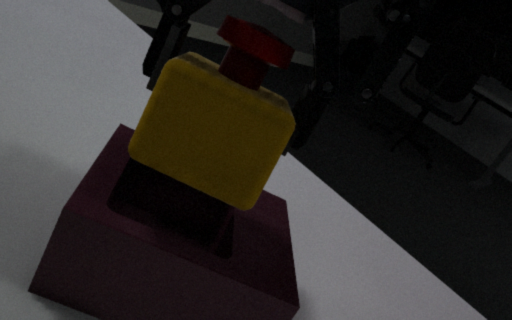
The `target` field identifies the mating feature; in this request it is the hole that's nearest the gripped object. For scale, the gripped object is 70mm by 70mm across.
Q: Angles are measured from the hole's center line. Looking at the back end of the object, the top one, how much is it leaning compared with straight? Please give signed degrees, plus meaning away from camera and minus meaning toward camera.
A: +7.7°

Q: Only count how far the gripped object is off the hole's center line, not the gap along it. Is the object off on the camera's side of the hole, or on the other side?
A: the camera's side

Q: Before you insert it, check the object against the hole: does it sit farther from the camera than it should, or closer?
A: Closer
